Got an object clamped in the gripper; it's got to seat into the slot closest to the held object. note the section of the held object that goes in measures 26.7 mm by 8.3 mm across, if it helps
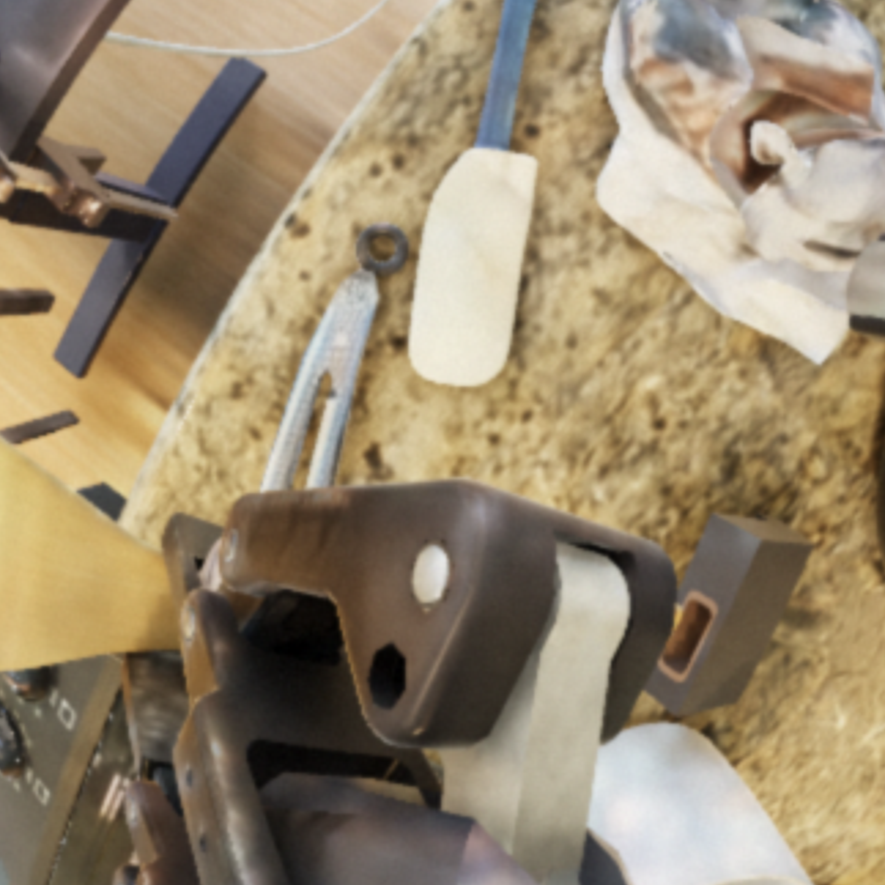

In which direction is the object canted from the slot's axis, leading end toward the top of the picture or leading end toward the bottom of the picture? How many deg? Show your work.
Leading end at (666, 630)
50 mm back along its center line: (590, 632)
If it were straight, that would be at (579, 635)
The difference has a component of 1.8 px toward the top of the picture
At about 2.79 px/mm, that's 1.8 / 2.79 = 0.6 mm
Its back end leans asin(0.6 / 50) = 1° that way, so its leading end points toward the bottom of the picture
So: 1 deg down
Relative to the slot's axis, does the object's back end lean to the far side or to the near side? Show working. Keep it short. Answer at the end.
If it were straight, the object would be seen about 38° from end-on
It's seen about 32° from end-on
Its back end leans 38 - 32 = 6° to the near side, so its leading end points to the far side
So: near side
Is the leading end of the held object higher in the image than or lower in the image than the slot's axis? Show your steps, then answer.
Leading end at (666, 630), slot at (686, 636)
Gap along the axis ≈ 9.9 mm
Pushed straight in, it lands at (680, 629)
Its miss has a component of 7.6 px toward the top of the picture
Scale that way ≈ 2.36 px/mm
Offset = 7.6 / 2.36 = 3.2 mm
So: higher
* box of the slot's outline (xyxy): [659, 595, 714, 677]
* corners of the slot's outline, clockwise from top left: (690, 595), (714, 611), (682, 677), (659, 660)
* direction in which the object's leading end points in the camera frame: [0.61, 0.30, 0.73]
